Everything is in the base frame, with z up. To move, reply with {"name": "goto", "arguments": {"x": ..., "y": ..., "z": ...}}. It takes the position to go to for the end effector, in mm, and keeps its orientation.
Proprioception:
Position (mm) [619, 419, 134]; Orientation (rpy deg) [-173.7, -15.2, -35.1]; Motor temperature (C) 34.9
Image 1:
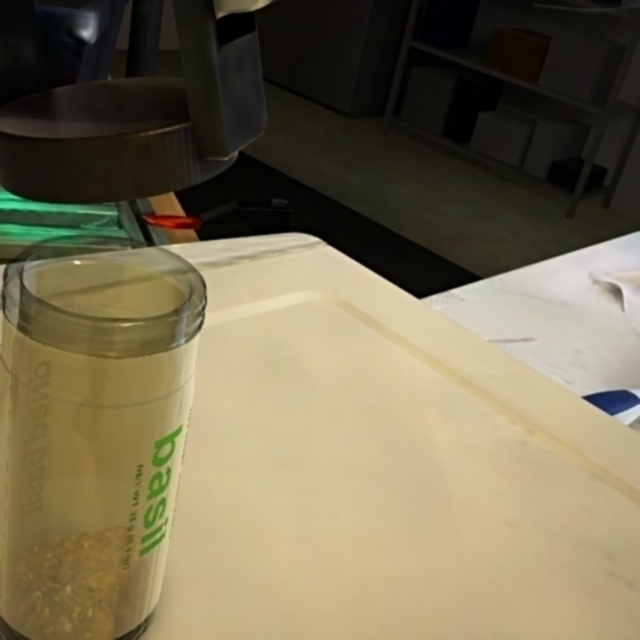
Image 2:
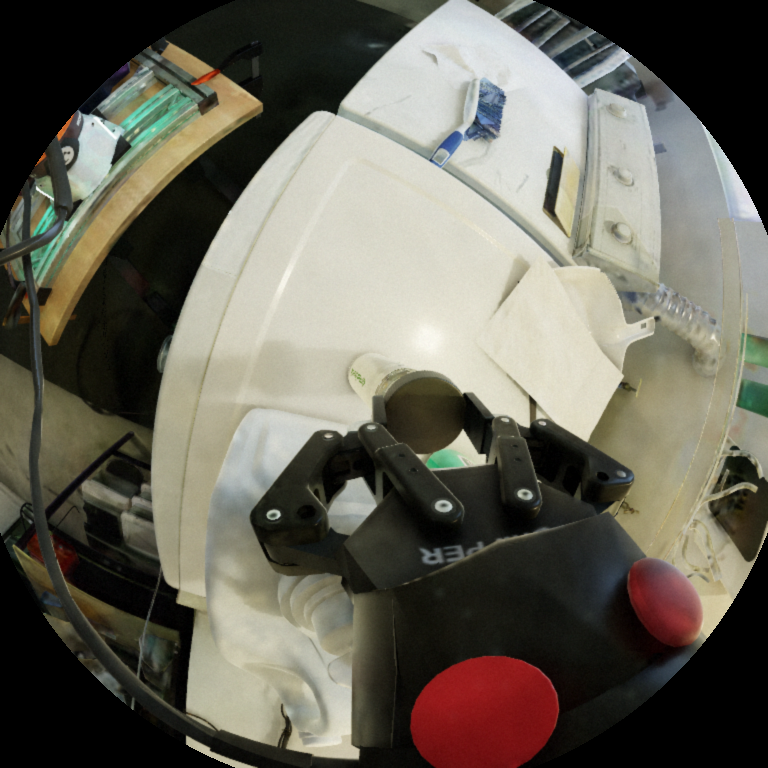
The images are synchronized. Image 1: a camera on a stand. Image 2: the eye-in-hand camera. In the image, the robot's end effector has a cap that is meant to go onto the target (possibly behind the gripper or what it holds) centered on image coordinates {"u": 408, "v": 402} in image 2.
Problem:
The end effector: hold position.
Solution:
{"name": "goto", "arguments": {"x": 619, "y": 419, "z": 134}}

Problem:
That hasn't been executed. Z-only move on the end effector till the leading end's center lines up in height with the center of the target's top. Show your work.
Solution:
Now at [619, 419, 134]
Move by [0, 0, -26]
x: 619 + 0 = 619
y: 419 + 0 = 419
z: 134 - 26 = 108
Answer: {"name": "goto", "arguments": {"x": 619, "y": 419, "z": 108}}
